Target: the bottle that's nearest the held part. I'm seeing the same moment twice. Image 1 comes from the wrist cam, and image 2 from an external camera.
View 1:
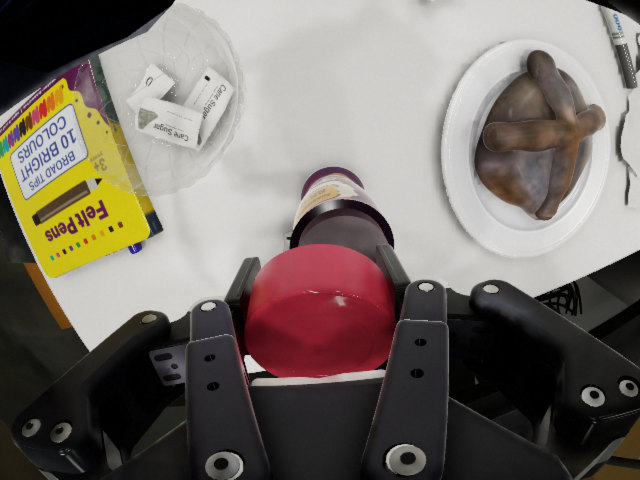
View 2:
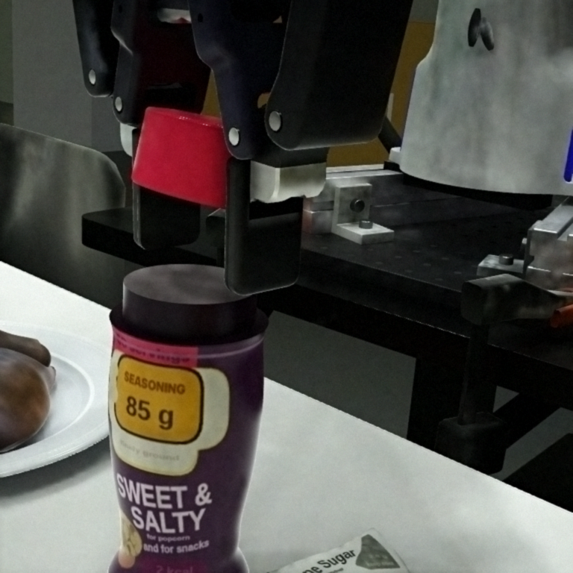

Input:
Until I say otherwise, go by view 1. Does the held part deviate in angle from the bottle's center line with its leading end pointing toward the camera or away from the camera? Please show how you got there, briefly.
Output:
If it were straight, the held part would be seen about 33° from end-on
It's seen about 44° from end-on
Its tail end leans 44 - 33 = 11° away from the camera, so its leading end points toward the camera
Answer: toward

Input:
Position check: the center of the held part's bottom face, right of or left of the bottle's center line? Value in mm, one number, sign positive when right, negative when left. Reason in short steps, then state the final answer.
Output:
Leading end at (320, 299), bottle at (344, 260)
Gap along the axis ≈ 29.6 mm
Pushed straight on, it lands at (319, 263)
Its miss has a component of 24.9 px left
Scale that way ≈ 2.26 px/mm
Offset = 24.9 / 2.26 = 11.0 mm
Answer: -11.0
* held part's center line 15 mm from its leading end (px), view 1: (320, 331)
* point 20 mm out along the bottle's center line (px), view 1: (348, 283)
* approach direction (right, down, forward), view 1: [-0.01, -0.38, 0.92]
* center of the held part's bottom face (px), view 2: (214, 197)
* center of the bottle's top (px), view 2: (191, 282)
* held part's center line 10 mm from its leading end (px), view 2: (221, 164)
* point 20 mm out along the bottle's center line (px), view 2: (193, 220)
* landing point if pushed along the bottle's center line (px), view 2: (209, 292)

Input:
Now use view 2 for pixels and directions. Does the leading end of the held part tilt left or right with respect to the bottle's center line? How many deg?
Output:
10° left

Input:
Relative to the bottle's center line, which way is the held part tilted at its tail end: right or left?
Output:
right
